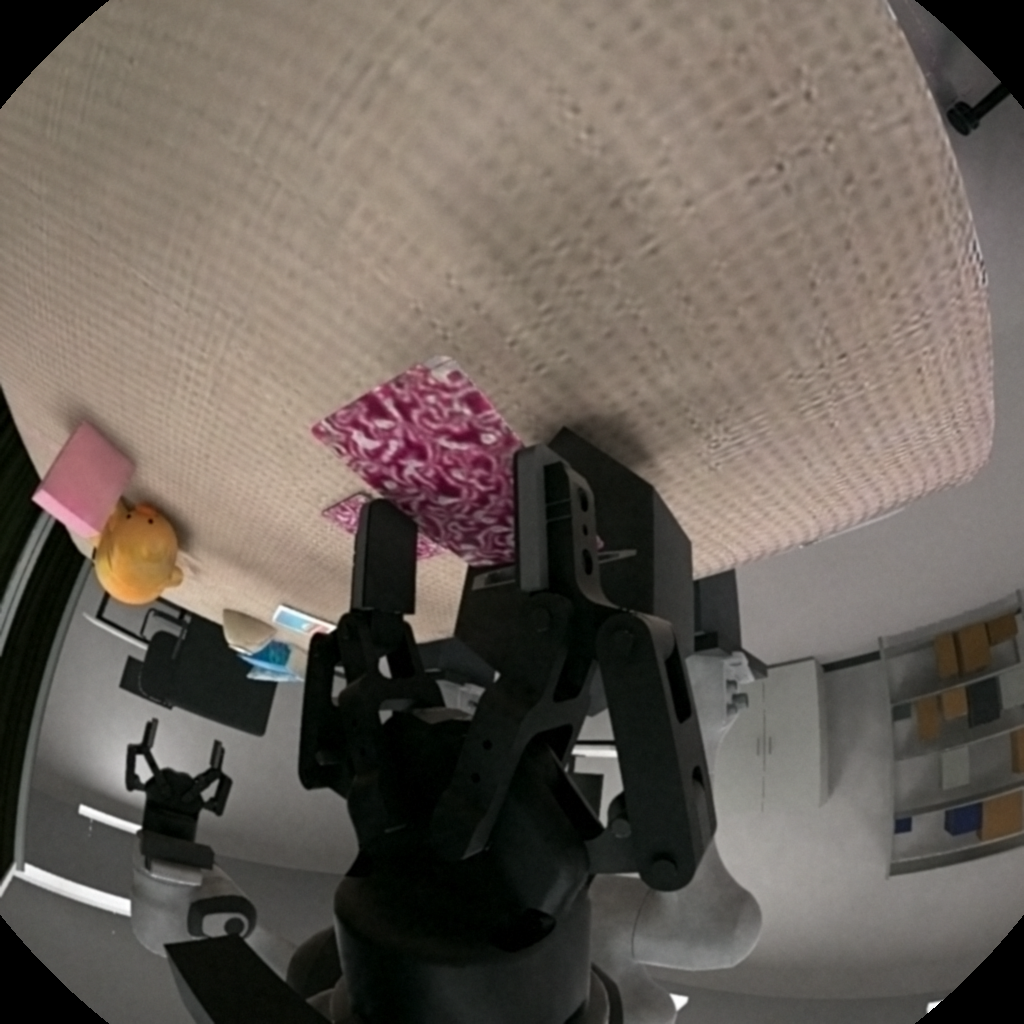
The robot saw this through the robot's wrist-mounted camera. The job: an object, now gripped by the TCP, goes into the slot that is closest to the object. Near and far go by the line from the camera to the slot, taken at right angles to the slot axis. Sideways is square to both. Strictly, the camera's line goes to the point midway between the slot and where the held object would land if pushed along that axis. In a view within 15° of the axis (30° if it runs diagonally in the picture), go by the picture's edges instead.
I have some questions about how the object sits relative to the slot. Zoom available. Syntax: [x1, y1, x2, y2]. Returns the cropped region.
[230, 240, 770, 780]
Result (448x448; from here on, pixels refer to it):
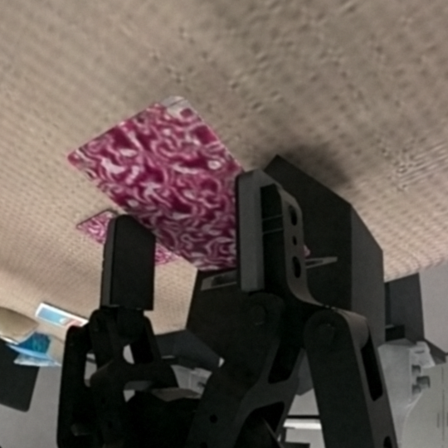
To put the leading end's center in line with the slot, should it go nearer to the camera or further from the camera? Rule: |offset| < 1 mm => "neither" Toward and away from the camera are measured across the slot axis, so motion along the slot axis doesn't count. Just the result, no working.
further
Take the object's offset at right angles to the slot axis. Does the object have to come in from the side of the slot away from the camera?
No
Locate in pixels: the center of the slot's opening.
[262, 270]
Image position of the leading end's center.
[252, 264]
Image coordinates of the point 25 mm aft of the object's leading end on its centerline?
[221, 234]
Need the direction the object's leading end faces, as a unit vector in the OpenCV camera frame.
[0.54, 0.55, 0.64]
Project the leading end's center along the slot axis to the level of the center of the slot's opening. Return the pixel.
[266, 274]
